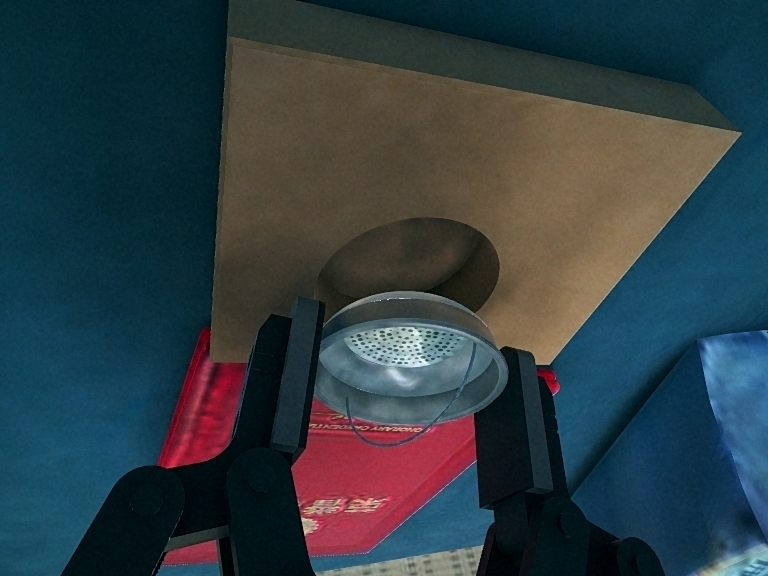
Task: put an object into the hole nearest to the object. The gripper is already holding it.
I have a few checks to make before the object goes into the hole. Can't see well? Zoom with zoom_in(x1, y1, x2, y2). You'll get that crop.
zoom_in(220, 110, 620, 510)
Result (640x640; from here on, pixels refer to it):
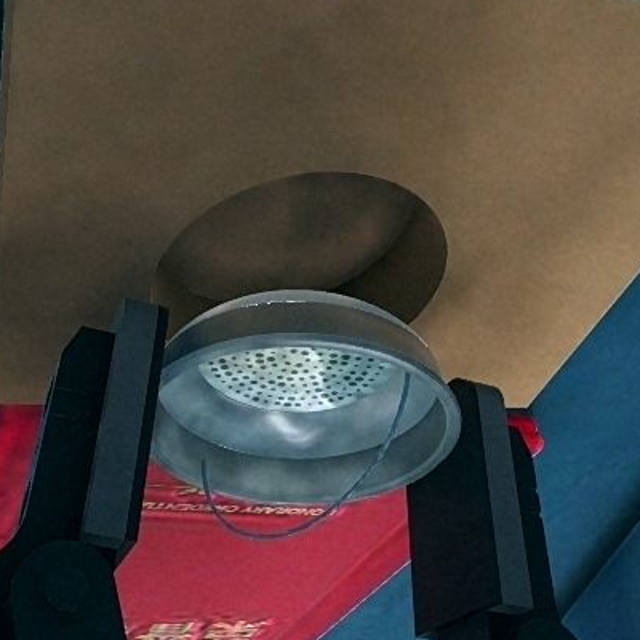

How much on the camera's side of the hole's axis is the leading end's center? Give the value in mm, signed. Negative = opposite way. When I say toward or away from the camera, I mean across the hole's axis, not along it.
-4.6

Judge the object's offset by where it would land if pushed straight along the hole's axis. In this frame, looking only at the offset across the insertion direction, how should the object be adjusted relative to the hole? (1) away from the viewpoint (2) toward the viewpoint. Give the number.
2

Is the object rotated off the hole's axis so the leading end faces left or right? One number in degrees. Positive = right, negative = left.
11
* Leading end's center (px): [296, 357]
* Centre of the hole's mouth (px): [301, 287]
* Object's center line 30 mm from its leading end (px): [296, 524]
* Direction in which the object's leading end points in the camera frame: [0.02, -0.77, 0.64]
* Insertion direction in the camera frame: [-0.17, -0.74, 0.65]
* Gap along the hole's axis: 10.8 mm
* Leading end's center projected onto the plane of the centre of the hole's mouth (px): [284, 308]
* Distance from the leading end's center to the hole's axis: 6.0 mm
